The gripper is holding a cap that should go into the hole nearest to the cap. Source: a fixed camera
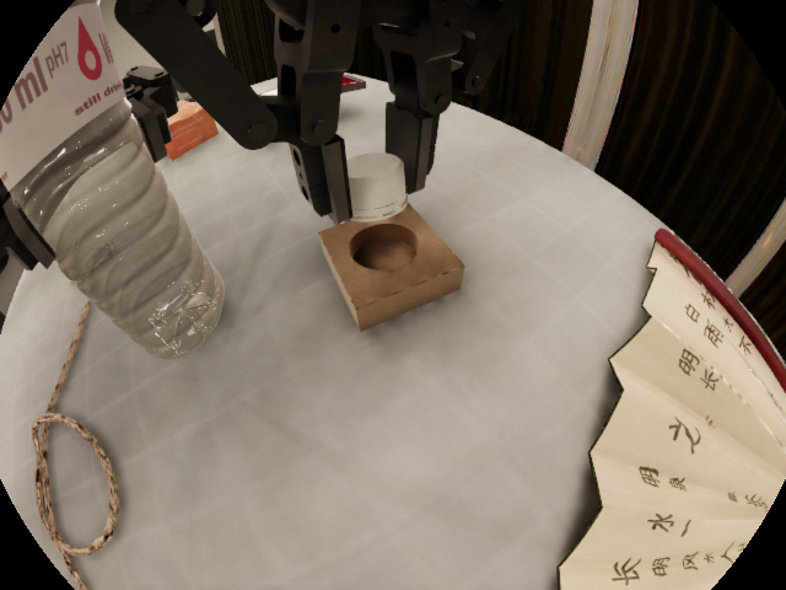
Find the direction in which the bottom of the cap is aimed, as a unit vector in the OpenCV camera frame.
[0.08, 0.66, 0.74]
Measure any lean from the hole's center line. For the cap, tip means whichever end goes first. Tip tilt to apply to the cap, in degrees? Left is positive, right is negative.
+2.4°
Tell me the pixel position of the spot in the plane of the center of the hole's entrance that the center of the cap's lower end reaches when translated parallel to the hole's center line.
(375, 241)
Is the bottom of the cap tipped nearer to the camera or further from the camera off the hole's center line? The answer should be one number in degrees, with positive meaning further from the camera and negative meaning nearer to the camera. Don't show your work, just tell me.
-4.7
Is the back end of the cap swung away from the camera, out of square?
Yes
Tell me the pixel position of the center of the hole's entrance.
(383, 244)
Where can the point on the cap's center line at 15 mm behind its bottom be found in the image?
(367, 172)
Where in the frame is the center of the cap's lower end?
(372, 202)
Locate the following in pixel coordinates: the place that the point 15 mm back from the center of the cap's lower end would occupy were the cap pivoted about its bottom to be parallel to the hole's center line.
(369, 173)
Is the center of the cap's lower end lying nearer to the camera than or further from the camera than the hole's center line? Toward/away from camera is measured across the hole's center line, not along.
Further
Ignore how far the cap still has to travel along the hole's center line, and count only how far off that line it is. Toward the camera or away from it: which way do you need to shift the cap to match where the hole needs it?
Toward
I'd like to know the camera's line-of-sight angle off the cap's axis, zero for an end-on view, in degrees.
60.1°
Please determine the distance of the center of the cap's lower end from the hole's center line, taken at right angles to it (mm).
4.6 mm
